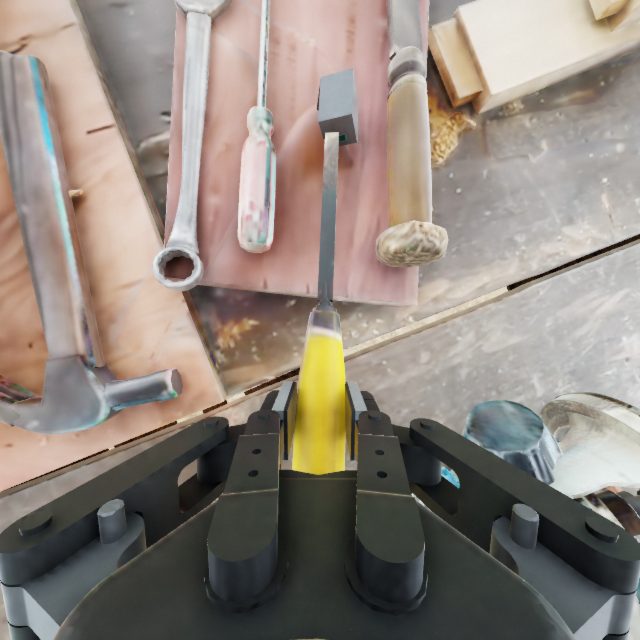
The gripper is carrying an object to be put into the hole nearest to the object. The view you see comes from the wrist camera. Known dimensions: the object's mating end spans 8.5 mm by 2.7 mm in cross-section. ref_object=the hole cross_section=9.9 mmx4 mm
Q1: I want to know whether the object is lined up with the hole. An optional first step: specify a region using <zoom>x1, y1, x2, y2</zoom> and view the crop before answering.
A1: <zoom>290, 90, 390, 190</zoom>
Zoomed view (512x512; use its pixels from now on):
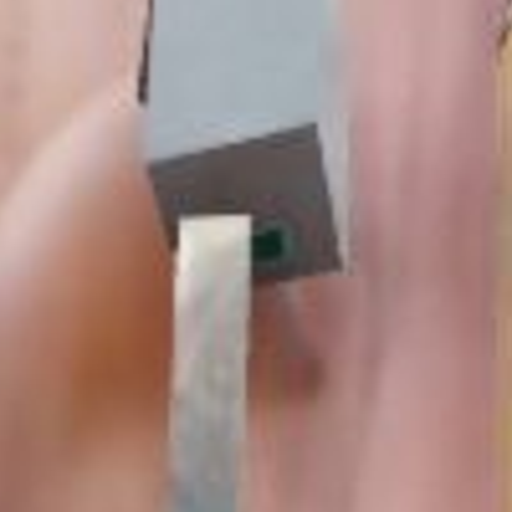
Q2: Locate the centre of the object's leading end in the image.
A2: [215, 219]
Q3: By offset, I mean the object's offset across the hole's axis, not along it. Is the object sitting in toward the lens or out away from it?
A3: in
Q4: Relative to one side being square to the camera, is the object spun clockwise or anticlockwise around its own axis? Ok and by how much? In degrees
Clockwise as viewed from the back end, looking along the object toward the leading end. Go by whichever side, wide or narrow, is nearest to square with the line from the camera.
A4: 5° anticlockwise
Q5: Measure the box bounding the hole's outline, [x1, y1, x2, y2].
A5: [203, 229, 286, 273]
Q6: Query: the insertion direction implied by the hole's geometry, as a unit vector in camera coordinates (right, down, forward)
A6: [0.05, -0.96, 0.28]
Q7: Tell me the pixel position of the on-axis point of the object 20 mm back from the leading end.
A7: [209, 363]
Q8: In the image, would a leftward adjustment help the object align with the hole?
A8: No
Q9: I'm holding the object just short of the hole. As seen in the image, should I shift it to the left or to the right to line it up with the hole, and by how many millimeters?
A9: To the right, 3.9 mm
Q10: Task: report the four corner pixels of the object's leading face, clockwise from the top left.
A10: [180, 218], [250, 214], [250, 220], [181, 224]
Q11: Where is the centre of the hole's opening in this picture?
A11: [245, 251]
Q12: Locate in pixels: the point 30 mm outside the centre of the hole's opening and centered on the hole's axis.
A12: [237, 443]
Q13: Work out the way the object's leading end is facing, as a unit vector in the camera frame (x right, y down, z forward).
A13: [0.04, -0.98, 0.18]
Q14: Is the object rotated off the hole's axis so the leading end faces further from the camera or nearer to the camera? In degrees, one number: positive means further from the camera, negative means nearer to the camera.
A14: -5
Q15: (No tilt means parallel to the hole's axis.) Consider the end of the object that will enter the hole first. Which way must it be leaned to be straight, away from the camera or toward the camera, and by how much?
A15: Away from the camera, 5°
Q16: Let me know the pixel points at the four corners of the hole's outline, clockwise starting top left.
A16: [203, 246], [280, 229], [286, 257], [211, 273]
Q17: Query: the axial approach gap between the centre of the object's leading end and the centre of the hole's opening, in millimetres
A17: 4.1
